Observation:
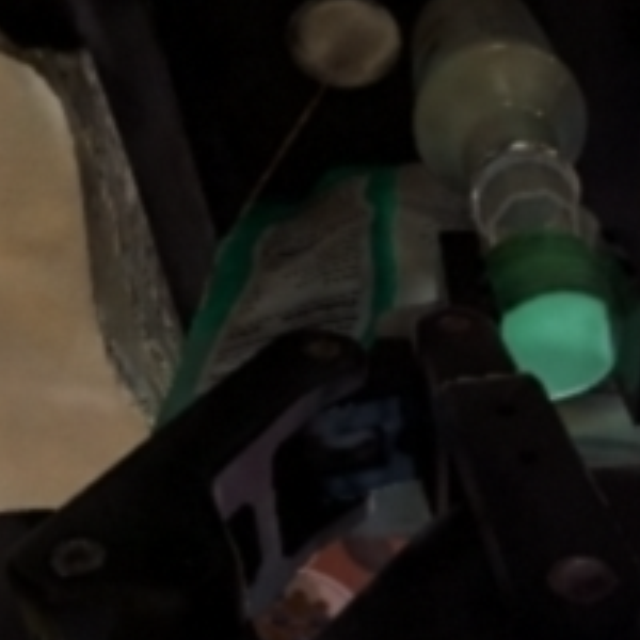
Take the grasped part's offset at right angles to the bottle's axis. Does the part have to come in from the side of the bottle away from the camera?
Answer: No
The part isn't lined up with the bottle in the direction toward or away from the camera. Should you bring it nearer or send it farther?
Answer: Farther
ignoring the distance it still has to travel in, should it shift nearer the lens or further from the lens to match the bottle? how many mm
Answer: further from the lens, 3 mm
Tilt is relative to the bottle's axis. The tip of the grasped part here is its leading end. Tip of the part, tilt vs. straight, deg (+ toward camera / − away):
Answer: 5°
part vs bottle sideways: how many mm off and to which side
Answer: 2 mm, left
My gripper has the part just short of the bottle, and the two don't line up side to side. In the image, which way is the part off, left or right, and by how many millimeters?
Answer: Left, 2 mm
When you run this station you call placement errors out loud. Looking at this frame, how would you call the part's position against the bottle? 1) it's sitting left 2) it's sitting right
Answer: 1
